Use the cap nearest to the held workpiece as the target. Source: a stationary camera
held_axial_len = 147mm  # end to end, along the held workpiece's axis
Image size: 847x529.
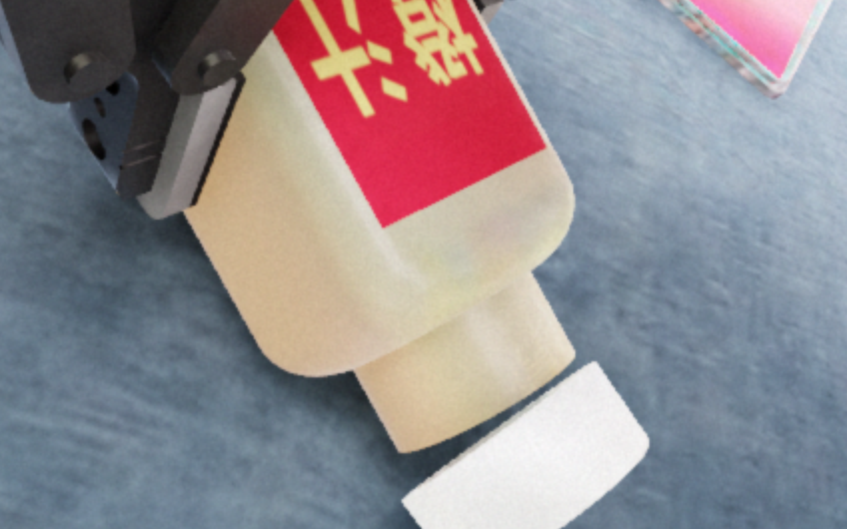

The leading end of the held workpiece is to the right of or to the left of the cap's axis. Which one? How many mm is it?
1.3 mm right
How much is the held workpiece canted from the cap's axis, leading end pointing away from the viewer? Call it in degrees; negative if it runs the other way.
+10
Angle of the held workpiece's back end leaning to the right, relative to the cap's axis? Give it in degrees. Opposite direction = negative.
+7
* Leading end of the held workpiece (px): [485, 399]
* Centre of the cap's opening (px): [498, 430]
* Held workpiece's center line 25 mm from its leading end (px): [416, 274]
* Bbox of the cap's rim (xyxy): [411, 368, 584, 492]
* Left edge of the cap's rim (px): [411, 493]
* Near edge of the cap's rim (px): [499, 432]
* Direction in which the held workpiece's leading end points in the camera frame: [0.48, 0.87, 0.04]
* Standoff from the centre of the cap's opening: 5.3 mm
